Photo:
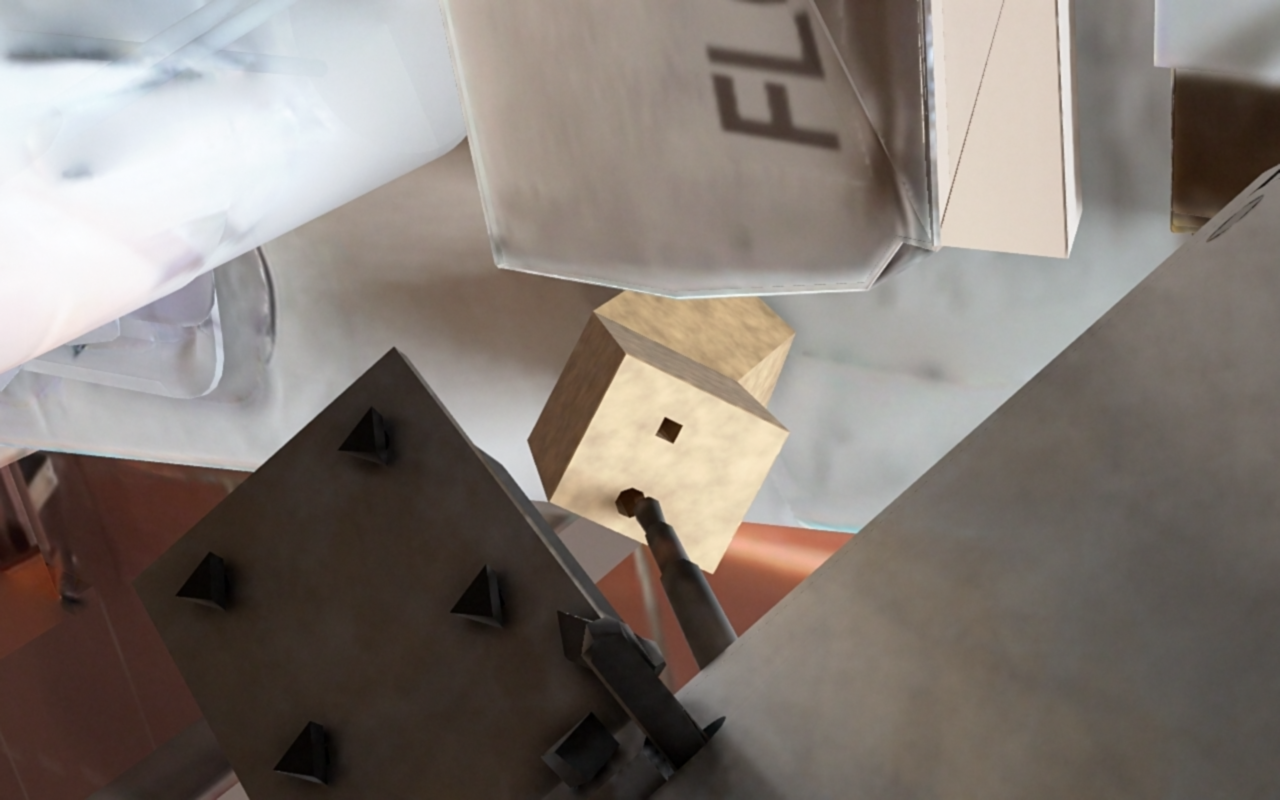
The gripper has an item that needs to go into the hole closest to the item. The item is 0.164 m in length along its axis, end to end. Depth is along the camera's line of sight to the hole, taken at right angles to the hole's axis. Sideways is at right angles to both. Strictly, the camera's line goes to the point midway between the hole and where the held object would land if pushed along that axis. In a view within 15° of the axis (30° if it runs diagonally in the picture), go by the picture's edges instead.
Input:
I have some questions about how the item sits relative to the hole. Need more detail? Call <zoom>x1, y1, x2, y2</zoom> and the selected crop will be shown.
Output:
<zoom>580, 470, 680, 570</zoom>
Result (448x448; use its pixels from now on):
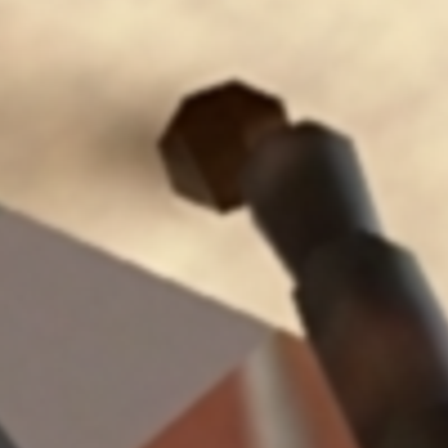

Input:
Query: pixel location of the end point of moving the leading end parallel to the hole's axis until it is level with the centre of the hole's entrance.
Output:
[285, 149]

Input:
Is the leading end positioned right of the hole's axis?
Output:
yes

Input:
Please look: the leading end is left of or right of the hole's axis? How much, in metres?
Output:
0.003 m right

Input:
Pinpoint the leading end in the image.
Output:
[299, 174]

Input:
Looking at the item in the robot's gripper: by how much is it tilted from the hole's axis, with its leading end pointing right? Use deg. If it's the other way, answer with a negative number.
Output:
+1

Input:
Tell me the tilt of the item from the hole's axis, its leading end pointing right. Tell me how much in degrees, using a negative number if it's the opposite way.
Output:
+1

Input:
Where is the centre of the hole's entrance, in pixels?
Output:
[228, 147]

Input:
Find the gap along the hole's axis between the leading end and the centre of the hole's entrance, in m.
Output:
0.004

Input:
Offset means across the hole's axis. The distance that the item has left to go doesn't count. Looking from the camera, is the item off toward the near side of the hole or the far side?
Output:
Far side

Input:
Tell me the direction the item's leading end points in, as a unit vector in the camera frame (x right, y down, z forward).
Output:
[-0.15, -0.23, 0.96]

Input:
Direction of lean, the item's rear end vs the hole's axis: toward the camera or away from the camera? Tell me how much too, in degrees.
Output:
2 degrees toward

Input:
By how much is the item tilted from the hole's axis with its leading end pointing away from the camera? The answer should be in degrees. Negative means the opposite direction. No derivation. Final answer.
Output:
+2

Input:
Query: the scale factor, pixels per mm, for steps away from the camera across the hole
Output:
17.4
